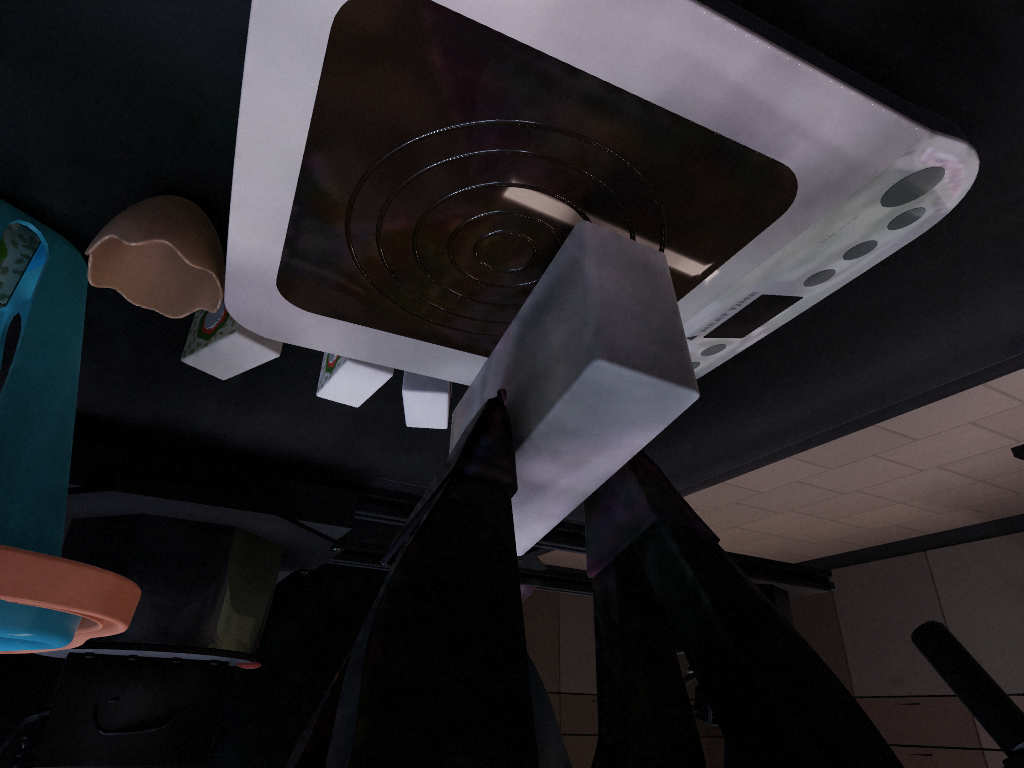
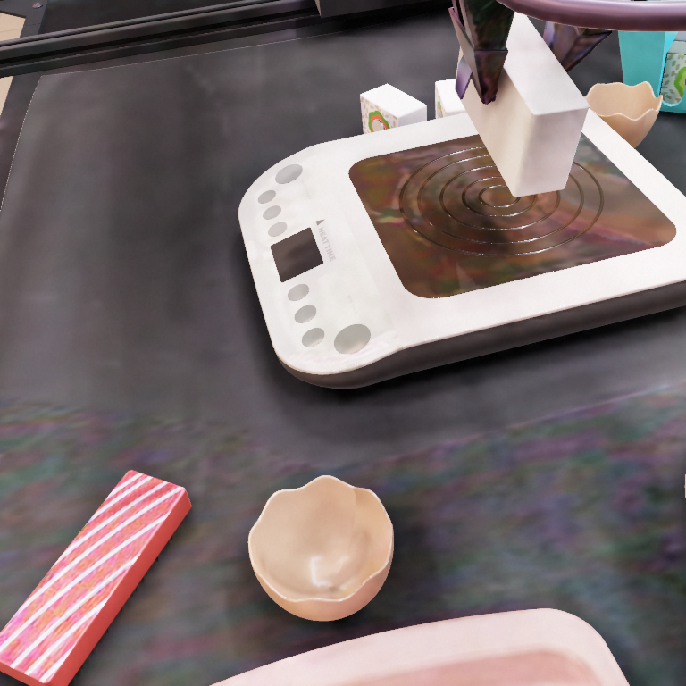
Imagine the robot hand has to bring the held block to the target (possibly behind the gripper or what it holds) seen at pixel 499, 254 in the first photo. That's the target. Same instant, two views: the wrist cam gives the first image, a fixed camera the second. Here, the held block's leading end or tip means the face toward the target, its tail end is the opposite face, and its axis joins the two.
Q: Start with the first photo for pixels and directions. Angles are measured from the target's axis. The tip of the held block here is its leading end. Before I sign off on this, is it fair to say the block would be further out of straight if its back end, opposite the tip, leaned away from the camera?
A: No

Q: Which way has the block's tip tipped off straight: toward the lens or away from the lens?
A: Away from the lens, by 11.8°.

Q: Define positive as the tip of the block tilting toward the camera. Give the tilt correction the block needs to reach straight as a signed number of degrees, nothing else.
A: 11.8

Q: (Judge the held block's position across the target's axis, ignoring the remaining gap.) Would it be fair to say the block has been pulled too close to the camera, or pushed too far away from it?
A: pulled

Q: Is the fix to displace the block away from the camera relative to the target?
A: Yes

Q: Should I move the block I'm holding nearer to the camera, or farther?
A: I should move it farther.

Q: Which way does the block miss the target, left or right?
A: right

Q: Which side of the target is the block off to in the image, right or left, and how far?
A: Right, 12 mm

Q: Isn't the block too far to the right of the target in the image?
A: Yes
